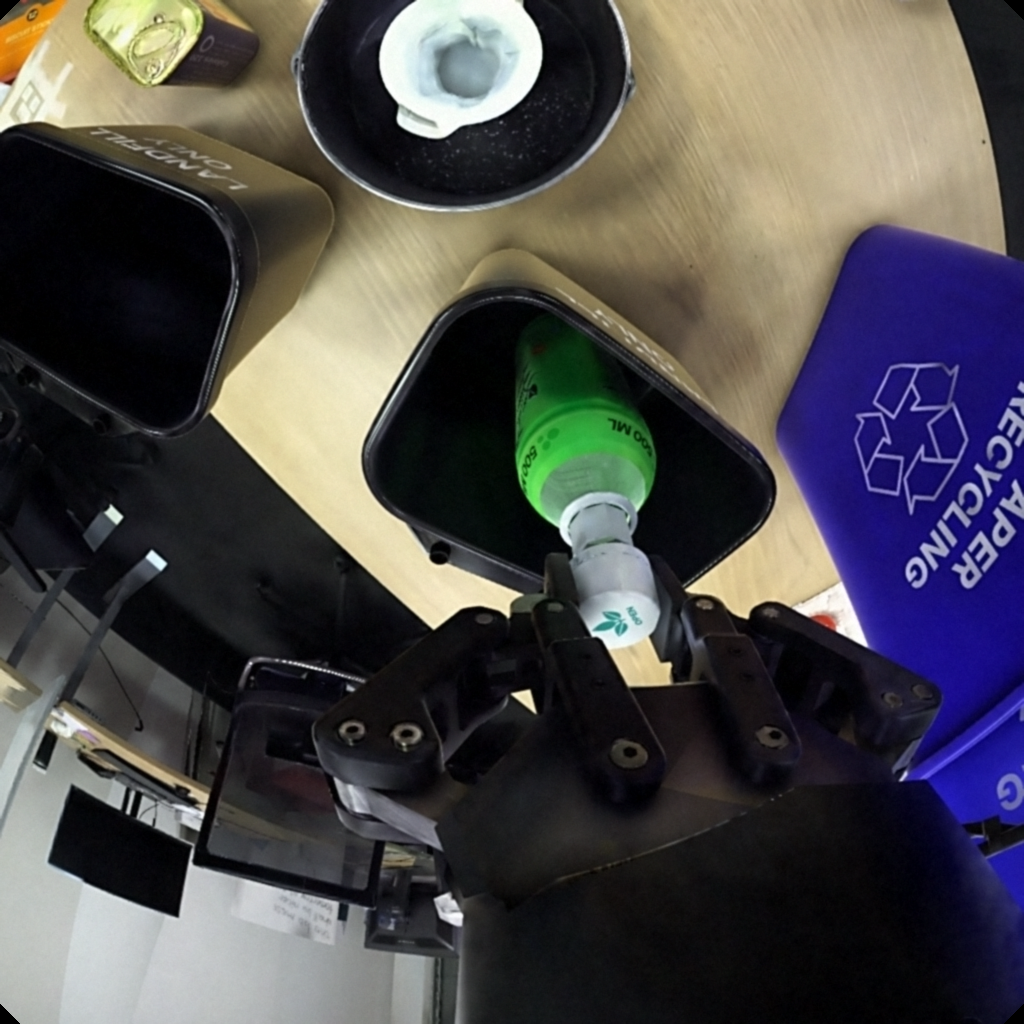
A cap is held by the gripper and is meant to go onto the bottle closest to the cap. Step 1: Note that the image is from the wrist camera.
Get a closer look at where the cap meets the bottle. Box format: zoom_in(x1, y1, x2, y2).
zoom_in(500, 460, 730, 690)
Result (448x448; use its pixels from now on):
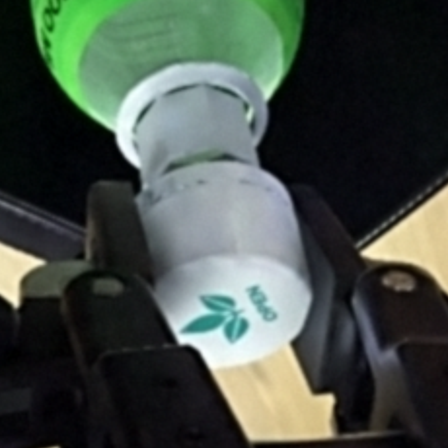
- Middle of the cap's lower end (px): [207, 222]
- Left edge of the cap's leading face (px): [123, 238]
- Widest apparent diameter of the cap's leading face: 171 px
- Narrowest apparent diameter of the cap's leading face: 115 px
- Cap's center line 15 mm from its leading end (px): [218, 289]
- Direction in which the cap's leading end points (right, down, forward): [0.01, -0.63, 0.77]
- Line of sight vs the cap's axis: 47.5°
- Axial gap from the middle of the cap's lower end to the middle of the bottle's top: 18.1 mm
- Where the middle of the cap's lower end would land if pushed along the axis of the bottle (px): [194, 150]
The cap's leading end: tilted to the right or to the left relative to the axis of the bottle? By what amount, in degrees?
0.1° right
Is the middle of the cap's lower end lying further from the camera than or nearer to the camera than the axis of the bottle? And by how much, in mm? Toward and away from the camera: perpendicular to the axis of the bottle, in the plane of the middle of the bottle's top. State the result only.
10.9 mm nearer
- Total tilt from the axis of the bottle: 1.2°
